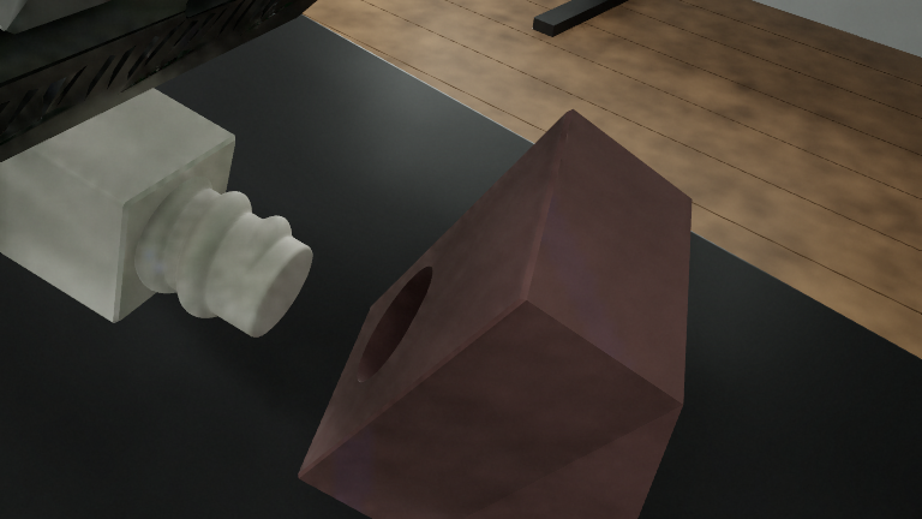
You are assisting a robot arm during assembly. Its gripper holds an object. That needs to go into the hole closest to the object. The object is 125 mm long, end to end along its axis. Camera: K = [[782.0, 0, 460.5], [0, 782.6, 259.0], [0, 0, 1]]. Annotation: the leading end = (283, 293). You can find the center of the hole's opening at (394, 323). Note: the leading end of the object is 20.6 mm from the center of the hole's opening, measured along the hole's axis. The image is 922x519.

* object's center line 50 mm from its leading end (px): (75, 167)
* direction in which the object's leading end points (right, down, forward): [0.86, 0.50, -0.10]
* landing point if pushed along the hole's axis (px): (372, 347)
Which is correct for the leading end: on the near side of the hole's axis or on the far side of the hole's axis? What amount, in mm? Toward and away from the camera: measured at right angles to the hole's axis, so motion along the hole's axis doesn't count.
far side, 5.4 mm
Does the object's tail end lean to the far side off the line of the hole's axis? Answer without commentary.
yes
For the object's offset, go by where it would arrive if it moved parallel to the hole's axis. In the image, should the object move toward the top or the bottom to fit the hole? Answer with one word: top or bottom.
top
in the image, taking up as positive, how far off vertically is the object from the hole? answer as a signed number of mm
-6.3 mm
